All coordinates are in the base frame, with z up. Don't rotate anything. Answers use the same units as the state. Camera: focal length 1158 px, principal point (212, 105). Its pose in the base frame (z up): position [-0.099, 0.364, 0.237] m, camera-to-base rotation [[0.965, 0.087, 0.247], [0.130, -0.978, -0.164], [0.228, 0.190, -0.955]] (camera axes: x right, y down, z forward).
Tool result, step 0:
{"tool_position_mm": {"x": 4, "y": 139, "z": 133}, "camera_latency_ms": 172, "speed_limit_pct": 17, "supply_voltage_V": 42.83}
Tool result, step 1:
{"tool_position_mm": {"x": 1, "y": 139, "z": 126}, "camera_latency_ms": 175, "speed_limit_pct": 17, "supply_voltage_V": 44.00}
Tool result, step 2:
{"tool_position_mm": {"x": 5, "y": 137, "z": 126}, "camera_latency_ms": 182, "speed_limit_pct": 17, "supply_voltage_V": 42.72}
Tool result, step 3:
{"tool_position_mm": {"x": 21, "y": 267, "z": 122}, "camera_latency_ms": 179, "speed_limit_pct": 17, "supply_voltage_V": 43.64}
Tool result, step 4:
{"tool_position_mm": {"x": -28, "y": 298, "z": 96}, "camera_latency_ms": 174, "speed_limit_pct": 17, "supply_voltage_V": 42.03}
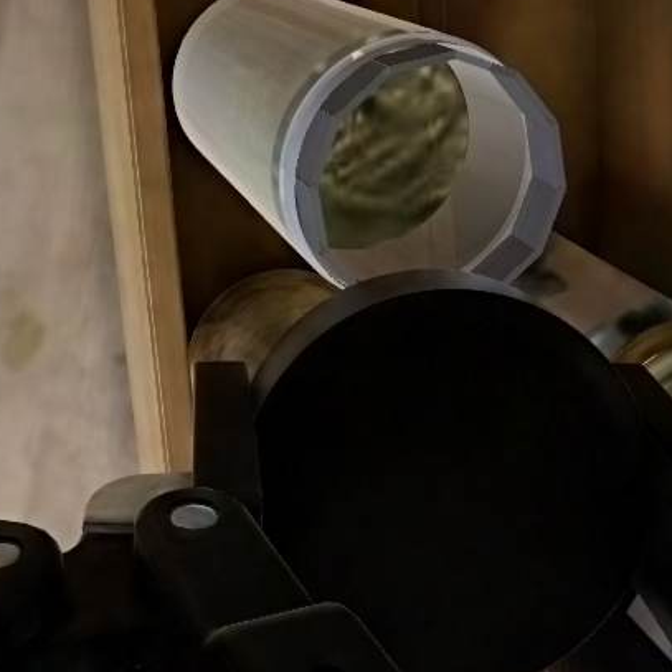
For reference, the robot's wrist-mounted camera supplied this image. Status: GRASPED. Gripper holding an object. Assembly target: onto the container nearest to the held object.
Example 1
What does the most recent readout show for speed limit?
17%
